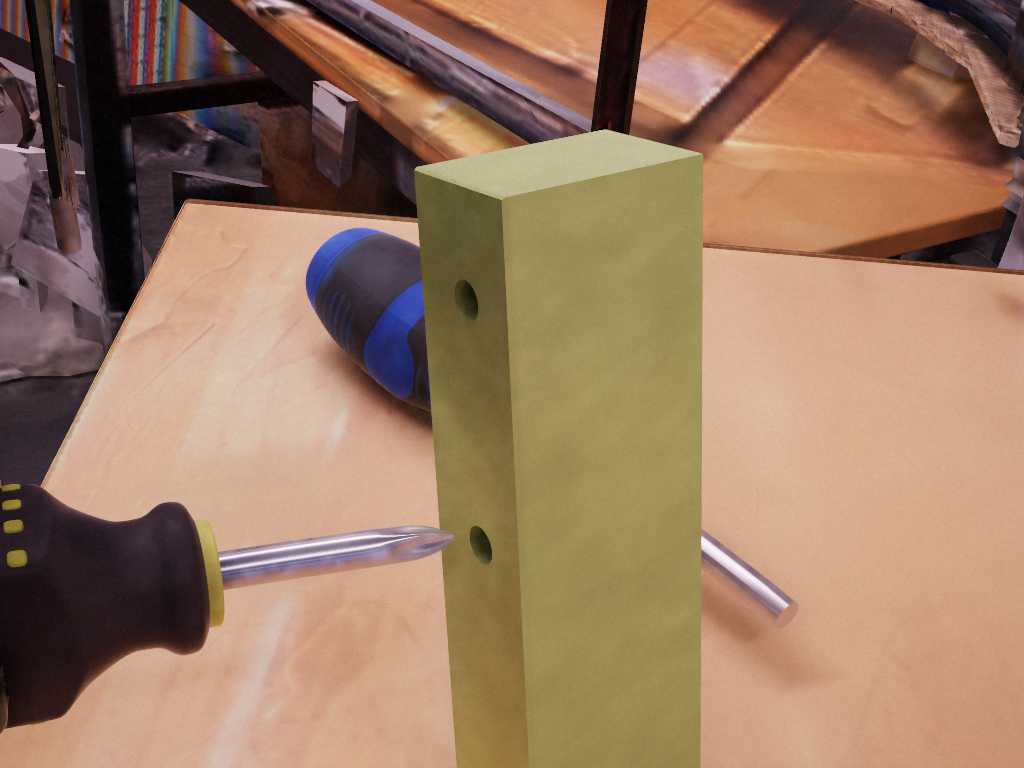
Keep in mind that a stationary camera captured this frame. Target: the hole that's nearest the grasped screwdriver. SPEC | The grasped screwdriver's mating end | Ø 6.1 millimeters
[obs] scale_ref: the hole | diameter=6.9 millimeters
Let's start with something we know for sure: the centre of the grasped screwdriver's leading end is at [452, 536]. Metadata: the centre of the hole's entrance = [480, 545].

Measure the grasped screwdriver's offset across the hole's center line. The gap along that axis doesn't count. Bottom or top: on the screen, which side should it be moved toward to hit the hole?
bottom

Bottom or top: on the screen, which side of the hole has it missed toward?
top

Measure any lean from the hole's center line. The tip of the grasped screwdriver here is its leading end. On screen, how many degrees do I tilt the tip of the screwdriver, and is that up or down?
11°, up

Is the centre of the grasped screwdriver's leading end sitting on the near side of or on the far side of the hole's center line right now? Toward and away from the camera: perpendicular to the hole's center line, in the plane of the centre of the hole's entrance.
Near side

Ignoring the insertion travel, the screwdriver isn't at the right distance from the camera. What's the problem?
It's too close to the camera.

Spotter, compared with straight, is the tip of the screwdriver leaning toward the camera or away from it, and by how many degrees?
Toward the camera, 11°

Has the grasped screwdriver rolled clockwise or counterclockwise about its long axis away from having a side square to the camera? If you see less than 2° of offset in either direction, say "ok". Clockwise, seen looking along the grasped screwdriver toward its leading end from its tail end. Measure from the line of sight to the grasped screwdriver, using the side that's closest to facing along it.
Clockwise
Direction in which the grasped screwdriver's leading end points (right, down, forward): [0.94, -0.11, 0.32]
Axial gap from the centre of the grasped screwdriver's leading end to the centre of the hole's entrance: 6.1 mm
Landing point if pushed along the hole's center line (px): [483, 525]
